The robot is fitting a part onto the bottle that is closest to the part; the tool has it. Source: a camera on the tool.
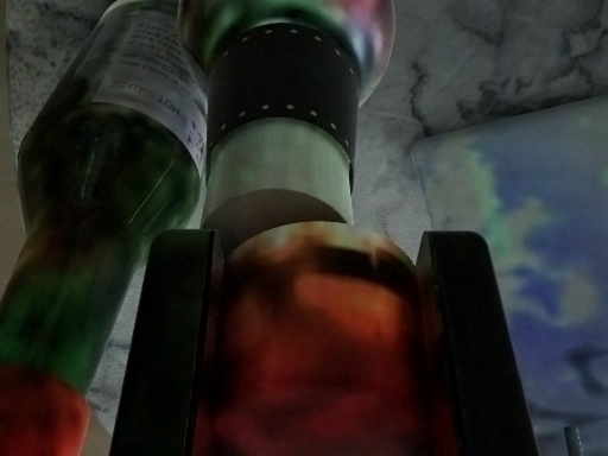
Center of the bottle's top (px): [276, 254]
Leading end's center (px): [318, 293]
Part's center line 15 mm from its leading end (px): [318, 399]
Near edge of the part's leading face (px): [321, 219]
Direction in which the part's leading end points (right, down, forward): [0.01, -0.70, 0.72]
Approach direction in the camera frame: [0.00, -0.62, 0.79]
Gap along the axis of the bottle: 8 mm
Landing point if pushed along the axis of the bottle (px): [316, 252]
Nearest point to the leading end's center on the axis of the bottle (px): [274, 295]
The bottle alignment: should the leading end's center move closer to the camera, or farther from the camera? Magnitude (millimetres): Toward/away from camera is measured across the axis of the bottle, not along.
0 mm
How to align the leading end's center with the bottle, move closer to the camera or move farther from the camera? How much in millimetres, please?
0 mm
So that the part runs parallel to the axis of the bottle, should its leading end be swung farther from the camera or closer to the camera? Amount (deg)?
Farther, 6.1 degrees
